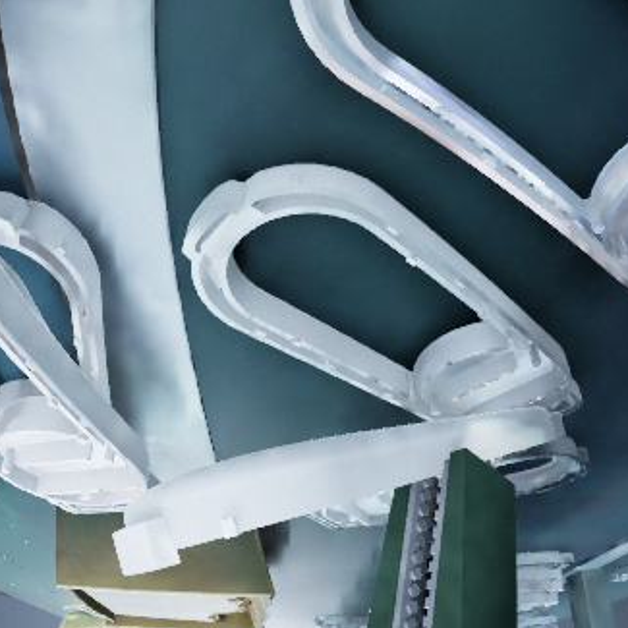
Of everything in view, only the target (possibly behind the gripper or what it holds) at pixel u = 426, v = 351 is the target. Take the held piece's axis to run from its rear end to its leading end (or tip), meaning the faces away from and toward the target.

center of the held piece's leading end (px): [384, 441]
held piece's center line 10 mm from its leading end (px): [392, 473]
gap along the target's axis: 34.6 mm
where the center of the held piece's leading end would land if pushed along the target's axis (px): [377, 349]
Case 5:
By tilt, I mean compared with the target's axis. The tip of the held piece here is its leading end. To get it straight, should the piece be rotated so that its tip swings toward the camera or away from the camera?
Away from the camera
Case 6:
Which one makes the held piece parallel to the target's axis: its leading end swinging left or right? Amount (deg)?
right, 9.5 degrees
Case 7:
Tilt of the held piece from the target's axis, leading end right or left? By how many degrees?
left, 9.5 degrees
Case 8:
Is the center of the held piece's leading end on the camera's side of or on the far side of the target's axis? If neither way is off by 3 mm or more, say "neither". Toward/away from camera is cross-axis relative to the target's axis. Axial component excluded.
camera's side
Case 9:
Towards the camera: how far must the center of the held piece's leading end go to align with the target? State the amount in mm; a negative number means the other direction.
-3.9
